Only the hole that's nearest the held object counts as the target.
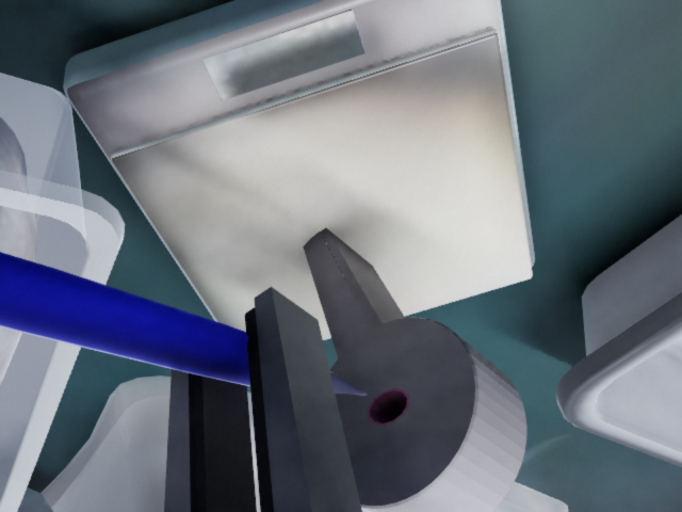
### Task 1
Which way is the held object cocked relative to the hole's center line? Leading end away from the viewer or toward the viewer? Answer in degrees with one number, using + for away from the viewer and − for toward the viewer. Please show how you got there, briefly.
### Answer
Leading end at (366, 394)
50 mm back along its center line: (218, 352)
If it were straight, that would be at (209, 295)
The difference has a component of 31.2 px toward the viewer
At about 3.29 px/mm, that's 31.2 / 3.29 = 9.5 mm
Its back end leans asin(9.5 / 50) = 11° that way, so its leading end points away from the viewer
Answer: 11
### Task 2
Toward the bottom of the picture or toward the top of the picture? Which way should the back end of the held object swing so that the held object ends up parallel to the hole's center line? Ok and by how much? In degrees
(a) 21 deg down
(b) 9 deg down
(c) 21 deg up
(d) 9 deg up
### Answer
d
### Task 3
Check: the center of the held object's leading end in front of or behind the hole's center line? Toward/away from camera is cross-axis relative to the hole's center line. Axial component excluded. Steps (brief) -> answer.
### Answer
Leading end at (366, 394), hole at (388, 406)
Gap along the axis ≈ 12.2 mm
Pushed straight in, it lands at (396, 413)
Its miss has a component of 10.3 px toward the viewer
Scale that way ≈ 3.28 px/mm
Offset = 10.3 / 3.28 = 3.1 mm
Answer: in front
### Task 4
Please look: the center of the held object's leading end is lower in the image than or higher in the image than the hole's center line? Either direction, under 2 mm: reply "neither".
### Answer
neither
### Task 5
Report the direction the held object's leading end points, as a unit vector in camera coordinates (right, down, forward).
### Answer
[0.54, 0.28, 0.79]
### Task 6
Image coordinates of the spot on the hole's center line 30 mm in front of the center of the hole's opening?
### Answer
(309, 357)
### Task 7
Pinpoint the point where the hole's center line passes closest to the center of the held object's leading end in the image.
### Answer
(358, 387)
